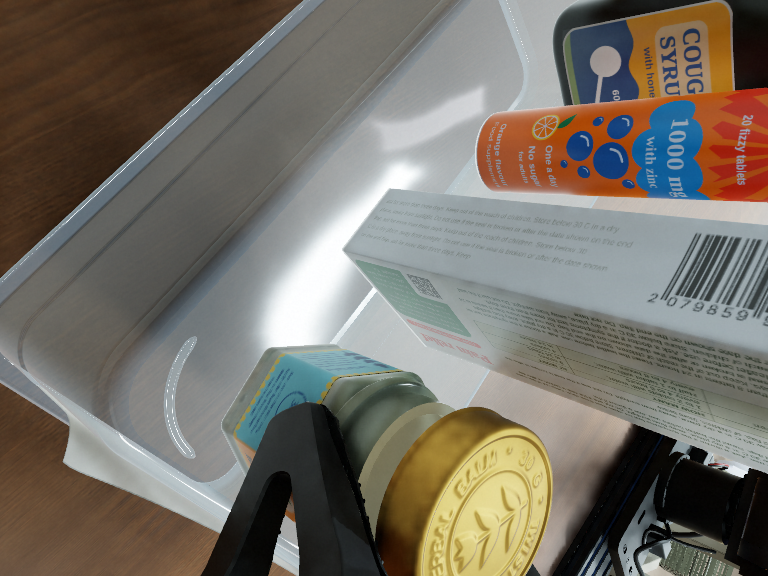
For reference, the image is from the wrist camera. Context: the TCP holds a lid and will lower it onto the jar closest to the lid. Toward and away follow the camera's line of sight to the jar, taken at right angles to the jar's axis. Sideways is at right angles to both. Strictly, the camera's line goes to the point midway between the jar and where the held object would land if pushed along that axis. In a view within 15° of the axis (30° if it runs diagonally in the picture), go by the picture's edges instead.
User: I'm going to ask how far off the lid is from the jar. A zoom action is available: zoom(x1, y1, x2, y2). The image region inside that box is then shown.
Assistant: zoom(260, 286, 550, 576)
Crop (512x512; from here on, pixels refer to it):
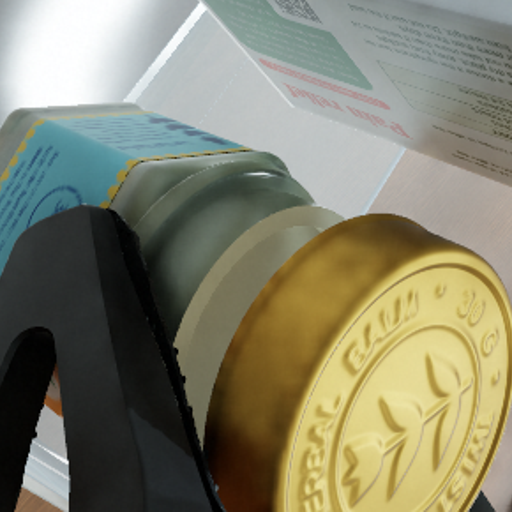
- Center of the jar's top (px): (278, 348)
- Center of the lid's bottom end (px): (340, 384)
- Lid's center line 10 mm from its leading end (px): (408, 426)
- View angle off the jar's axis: 53 degrees
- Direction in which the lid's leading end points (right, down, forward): [-0.63, -0.15, 0.76]
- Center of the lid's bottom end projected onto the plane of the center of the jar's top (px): (278, 349)
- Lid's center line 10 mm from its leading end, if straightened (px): (412, 425)

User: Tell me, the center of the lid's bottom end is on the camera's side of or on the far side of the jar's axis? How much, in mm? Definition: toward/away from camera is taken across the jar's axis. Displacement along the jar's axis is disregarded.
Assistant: 0.1 mm to the far side

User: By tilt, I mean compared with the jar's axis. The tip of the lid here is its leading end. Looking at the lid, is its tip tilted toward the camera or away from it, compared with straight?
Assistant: away

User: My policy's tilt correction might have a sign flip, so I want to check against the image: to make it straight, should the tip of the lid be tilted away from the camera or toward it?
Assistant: The tip should be tilted toward the camera.
